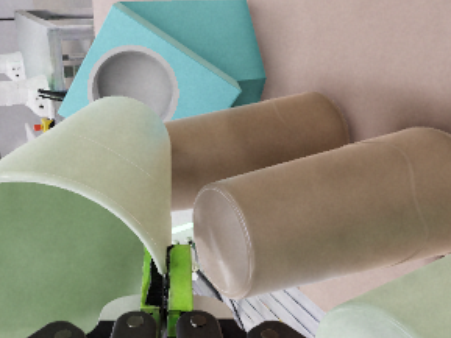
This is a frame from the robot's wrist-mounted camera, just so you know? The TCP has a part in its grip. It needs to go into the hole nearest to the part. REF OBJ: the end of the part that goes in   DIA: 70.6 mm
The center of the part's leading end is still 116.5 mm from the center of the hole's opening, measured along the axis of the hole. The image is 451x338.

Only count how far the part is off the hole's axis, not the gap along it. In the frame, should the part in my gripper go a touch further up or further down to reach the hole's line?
up
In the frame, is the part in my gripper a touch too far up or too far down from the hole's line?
down
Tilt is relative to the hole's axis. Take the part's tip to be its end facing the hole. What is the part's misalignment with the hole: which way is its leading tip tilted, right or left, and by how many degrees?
Right, 3 degrees
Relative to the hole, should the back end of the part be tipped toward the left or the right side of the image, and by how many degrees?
Toward the right side, 3 degrees
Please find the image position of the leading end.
x=120, y=146
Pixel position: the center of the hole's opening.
x=132, y=93
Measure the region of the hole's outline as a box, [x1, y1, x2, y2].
[92, 50, 173, 132]
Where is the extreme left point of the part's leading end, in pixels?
x=71, y=144
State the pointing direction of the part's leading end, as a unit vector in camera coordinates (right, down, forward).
[0.08, -0.46, 0.88]
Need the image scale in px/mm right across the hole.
1.1
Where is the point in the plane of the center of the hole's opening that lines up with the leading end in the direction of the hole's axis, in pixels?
x=135, y=100
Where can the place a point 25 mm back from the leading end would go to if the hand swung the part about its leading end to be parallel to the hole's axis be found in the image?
x=115, y=160
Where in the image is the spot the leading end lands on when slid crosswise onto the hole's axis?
x=117, y=137
